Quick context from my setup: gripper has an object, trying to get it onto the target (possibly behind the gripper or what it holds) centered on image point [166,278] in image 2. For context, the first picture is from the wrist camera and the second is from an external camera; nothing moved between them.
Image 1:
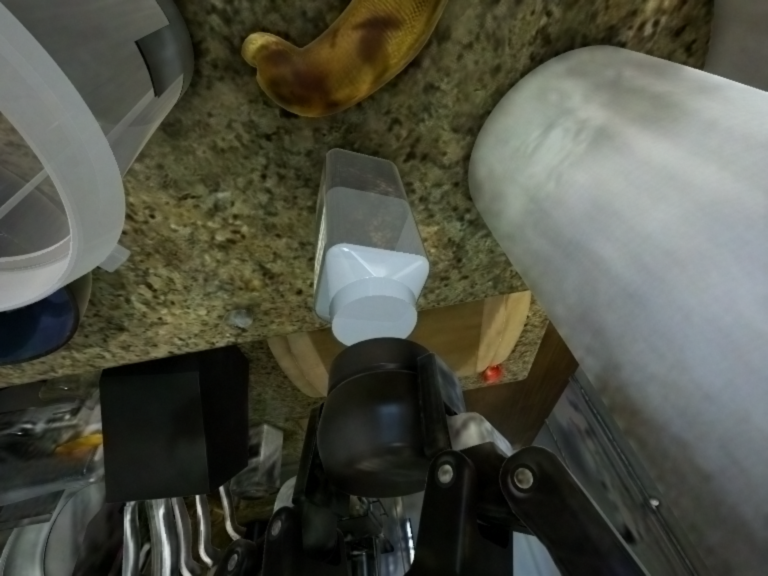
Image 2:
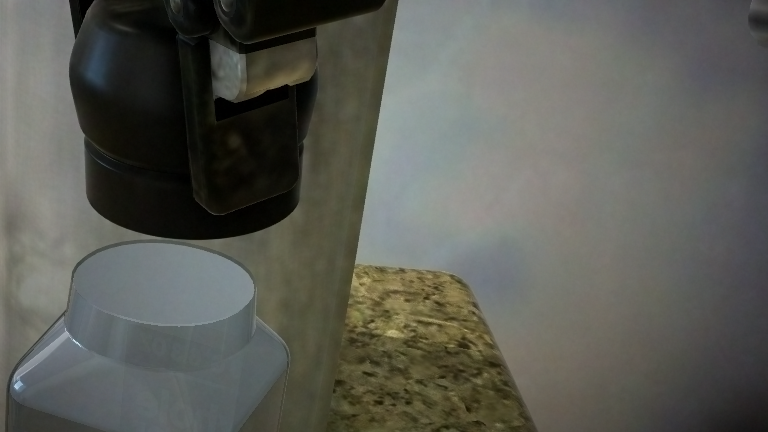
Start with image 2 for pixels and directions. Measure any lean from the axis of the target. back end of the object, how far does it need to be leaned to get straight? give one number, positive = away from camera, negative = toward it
+3°
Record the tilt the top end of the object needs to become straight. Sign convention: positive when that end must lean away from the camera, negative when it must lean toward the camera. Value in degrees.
3°
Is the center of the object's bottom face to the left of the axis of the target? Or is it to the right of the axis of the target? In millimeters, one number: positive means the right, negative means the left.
4.5
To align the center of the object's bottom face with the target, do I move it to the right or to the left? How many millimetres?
left, 4.5 mm
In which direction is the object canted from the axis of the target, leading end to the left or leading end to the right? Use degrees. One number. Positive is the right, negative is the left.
4
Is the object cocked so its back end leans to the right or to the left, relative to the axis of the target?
left
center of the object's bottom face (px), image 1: (383, 371)
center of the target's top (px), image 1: (375, 326)
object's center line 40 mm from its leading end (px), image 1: (391, 468)
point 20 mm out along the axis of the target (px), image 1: (380, 361)
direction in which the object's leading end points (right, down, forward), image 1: [-0.07, -0.65, 0.75]
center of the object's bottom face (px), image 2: (195, 191)
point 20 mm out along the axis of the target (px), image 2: (173, 199)
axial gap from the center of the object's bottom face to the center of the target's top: 22.2 mm
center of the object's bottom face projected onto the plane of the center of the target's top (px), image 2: (185, 279)
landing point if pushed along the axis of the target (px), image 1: (377, 331)
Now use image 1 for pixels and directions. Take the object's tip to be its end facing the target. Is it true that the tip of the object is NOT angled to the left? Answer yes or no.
yes
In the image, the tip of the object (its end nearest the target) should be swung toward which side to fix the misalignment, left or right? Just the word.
left
